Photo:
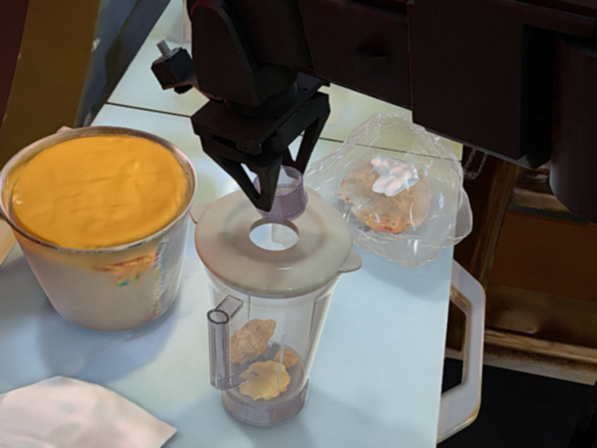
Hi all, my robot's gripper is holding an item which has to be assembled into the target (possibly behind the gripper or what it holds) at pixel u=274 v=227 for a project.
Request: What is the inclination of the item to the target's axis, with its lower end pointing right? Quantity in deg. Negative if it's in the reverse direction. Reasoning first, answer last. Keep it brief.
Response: Lower end at [282, 208]
20 mm back along its center line: [279, 189]
If it were straight, that would be at [283, 190]
The difference has a component of 4.6 px left
At about 1.18 px/mm, that's 4.6 / 1.18 = 3.9 mm
Its rear end leans asin(3.9 / 20) = 11° that way, so its lower end points right
Answer: 11
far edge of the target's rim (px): [277, 195]
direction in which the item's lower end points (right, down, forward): [0.13, 0.77, 0.63]
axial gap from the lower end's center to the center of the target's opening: 21.8 mm
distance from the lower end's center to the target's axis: 5.8 mm
